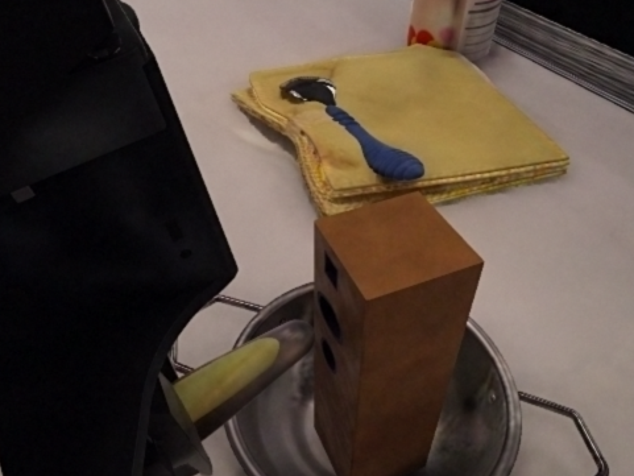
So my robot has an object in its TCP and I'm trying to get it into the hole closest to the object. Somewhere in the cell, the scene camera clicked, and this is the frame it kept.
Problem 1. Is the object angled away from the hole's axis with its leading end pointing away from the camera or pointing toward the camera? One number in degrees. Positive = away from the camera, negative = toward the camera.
-17
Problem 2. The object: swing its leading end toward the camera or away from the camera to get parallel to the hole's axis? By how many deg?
Away, 17 degrees
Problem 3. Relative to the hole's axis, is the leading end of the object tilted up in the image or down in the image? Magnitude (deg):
Up, 14 degrees
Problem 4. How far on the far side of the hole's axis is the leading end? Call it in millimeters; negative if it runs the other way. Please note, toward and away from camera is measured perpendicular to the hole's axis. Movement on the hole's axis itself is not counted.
+1.6
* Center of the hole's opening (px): (329, 316)
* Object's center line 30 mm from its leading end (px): (217, 388)
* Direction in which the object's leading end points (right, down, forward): [0.85, -0.53, 0.02]
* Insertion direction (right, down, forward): [0.92, -0.27, 0.28]
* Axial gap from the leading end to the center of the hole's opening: 4.9 mm
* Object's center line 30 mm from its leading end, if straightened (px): (203, 364)
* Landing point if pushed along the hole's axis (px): (329, 321)
